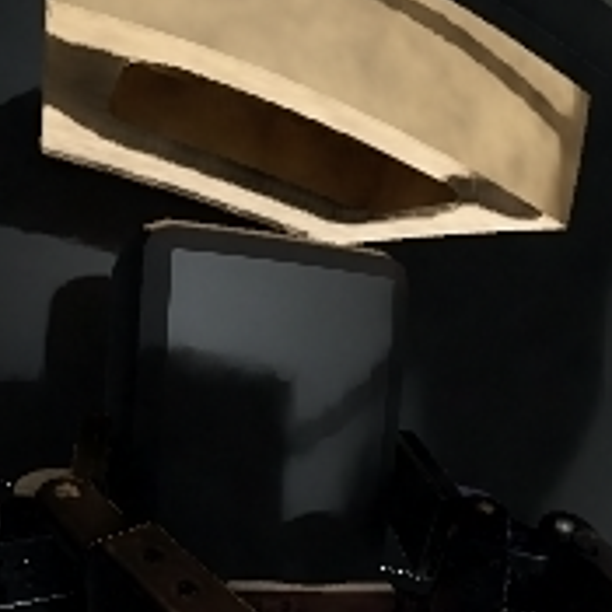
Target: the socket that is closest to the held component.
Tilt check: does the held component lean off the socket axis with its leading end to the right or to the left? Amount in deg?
Left, 13°

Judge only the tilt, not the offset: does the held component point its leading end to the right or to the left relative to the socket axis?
Left

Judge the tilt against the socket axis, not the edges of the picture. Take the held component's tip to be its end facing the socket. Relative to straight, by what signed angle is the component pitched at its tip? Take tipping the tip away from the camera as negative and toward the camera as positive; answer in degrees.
-3°

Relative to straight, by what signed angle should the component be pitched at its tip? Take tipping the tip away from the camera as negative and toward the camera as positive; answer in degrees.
+3°

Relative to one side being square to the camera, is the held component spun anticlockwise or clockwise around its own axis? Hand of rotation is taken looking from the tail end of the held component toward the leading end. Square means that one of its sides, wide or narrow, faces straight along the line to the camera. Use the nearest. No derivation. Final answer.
Clockwise

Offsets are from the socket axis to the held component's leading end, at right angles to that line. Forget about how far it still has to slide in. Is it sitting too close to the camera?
No

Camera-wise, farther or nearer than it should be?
Farther
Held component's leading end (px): [258, 243]
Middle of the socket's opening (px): [277, 146]
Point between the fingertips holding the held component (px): [244, 447]
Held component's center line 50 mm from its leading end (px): [246, 433]
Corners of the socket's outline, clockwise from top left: [129, 51], [476, 199], [369, 215], [102, 117]
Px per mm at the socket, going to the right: 4.6

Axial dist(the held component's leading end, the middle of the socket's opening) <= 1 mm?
No
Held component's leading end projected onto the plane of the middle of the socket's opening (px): [276, 183]
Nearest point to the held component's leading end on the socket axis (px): [256, 218]
